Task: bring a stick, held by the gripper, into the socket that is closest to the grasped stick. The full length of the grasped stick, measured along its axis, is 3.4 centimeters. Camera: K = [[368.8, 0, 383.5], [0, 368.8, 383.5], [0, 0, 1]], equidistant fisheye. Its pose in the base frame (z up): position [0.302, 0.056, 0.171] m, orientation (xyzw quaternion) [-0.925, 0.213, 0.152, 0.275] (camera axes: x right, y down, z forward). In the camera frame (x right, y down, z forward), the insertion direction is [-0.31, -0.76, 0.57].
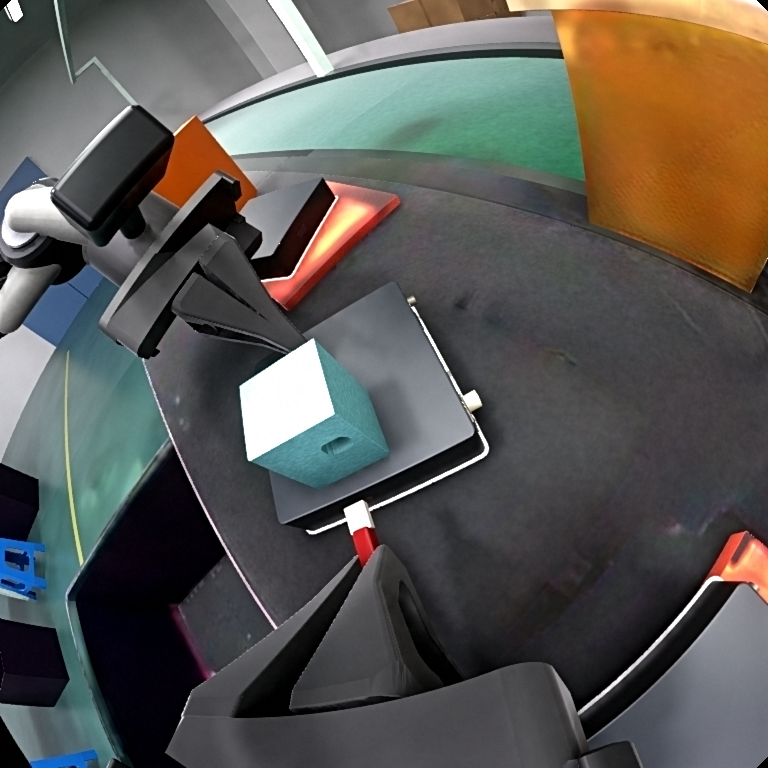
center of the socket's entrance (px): (337, 446)
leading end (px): (355, 505)
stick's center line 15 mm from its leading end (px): (367, 543)
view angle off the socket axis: 62 deg
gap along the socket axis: 23.5 mm
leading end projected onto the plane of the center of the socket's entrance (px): (338, 450)
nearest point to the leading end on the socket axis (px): (354, 502)
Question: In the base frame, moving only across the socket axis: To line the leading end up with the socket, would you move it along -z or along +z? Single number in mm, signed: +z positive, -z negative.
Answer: 3.6
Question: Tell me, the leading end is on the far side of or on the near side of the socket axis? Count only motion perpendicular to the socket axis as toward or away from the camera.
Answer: far side
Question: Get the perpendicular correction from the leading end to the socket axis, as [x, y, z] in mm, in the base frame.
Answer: [1.6, 0.0, 3.6]
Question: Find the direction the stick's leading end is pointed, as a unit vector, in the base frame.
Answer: [-0.02, 1.00, -0.08]
